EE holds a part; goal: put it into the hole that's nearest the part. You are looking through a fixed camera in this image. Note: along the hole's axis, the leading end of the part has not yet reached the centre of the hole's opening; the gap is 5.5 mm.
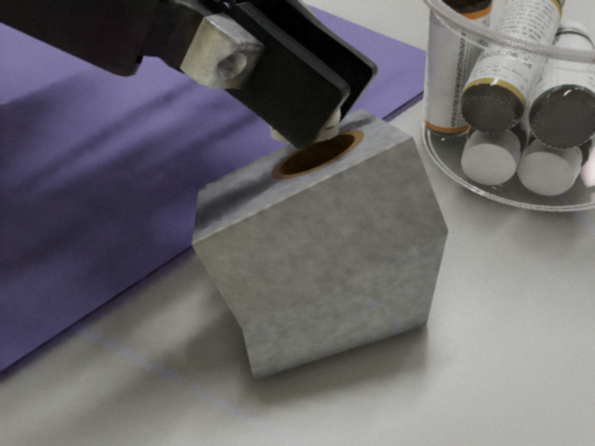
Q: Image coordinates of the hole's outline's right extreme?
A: (354, 136)
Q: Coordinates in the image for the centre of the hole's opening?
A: (316, 153)
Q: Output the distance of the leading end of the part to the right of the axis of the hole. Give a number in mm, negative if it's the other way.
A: -0.7
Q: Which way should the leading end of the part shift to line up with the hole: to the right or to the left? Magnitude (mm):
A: 0.7 mm right
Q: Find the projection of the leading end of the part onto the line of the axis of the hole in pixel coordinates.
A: (309, 137)
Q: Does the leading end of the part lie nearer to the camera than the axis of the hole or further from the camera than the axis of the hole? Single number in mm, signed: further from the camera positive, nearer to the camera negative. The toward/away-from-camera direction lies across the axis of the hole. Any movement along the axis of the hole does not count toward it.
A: 6.7
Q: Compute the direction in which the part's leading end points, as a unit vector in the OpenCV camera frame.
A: [0.05, 0.91, 0.42]
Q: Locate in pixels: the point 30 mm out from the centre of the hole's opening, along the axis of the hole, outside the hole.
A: (273, 58)
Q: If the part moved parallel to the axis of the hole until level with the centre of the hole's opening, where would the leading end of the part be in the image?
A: (312, 149)
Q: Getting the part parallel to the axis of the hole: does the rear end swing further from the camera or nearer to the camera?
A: further
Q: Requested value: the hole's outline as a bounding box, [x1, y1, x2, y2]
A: [279, 134, 354, 174]
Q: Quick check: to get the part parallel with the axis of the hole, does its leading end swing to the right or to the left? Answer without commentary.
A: right
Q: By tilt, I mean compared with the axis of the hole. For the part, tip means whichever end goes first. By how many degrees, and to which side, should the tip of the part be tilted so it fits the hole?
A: 21° to the right
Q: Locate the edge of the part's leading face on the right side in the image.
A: (338, 131)
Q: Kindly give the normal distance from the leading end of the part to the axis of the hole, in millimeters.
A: 6.7
